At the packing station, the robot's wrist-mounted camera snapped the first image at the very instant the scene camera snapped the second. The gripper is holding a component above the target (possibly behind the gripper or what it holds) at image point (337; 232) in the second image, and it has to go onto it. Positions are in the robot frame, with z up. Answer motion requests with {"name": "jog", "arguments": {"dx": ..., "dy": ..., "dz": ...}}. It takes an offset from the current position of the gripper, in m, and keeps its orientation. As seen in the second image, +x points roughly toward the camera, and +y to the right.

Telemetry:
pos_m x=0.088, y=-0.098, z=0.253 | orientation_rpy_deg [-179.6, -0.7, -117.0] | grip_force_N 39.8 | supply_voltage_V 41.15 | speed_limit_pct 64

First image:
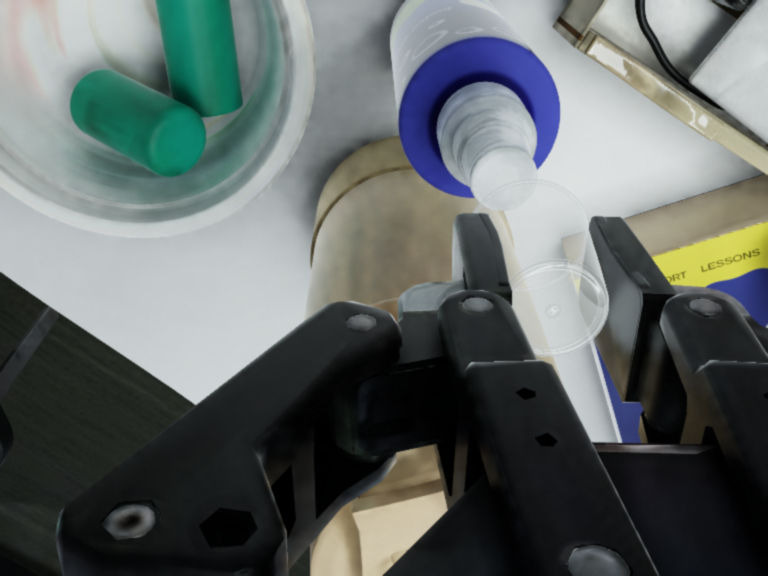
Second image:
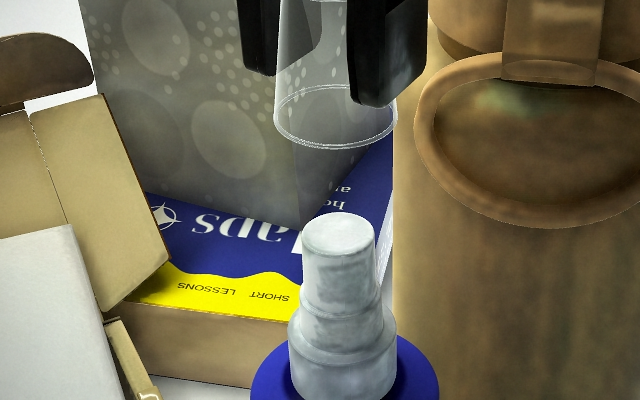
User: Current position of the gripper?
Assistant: x=0.088, y=-0.098, z=0.253
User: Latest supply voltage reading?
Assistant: 41.15 V
